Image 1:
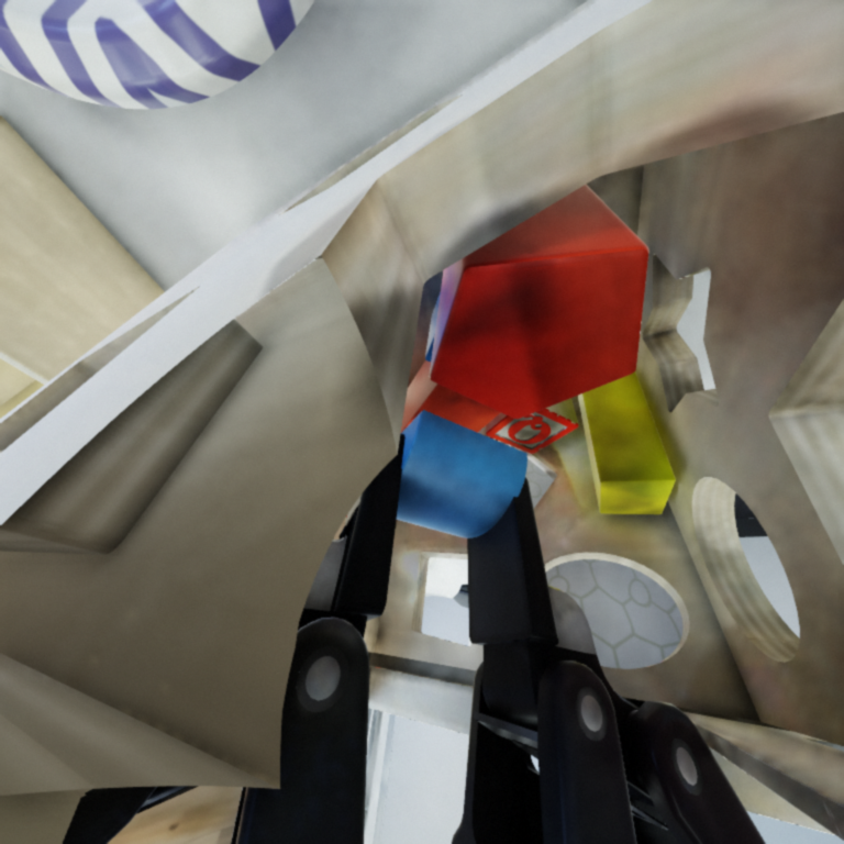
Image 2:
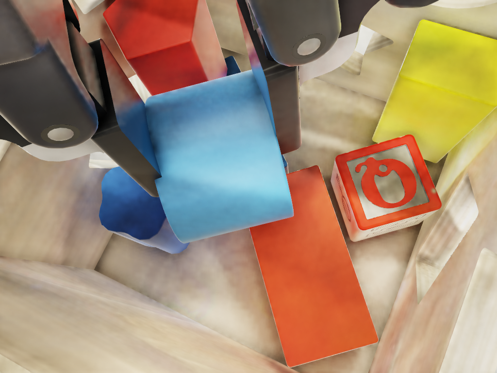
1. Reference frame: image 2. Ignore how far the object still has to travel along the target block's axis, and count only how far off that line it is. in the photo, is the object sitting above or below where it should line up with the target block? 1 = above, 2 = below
1
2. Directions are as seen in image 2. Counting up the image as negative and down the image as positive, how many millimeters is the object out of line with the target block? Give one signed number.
-24.9 mm
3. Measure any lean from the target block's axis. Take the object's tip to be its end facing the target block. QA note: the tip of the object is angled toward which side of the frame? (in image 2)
Left
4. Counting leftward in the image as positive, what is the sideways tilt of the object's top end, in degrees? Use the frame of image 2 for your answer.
-2°
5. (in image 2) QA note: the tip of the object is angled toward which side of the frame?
Left
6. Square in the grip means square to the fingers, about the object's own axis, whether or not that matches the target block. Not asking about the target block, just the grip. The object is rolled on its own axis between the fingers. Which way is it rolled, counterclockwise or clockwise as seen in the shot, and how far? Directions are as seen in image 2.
Clockwise, 4°
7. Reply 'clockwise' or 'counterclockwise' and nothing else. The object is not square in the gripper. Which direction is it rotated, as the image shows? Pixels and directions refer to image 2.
clockwise
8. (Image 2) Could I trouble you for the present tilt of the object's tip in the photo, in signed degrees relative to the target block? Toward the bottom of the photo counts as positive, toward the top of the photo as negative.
-3°
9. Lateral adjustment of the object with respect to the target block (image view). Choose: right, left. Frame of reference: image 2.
Right
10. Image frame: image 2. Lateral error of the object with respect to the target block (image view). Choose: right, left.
Left
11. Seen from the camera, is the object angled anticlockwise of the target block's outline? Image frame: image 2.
No
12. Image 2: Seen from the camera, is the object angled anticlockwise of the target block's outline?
No
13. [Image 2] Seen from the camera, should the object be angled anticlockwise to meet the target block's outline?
Yes
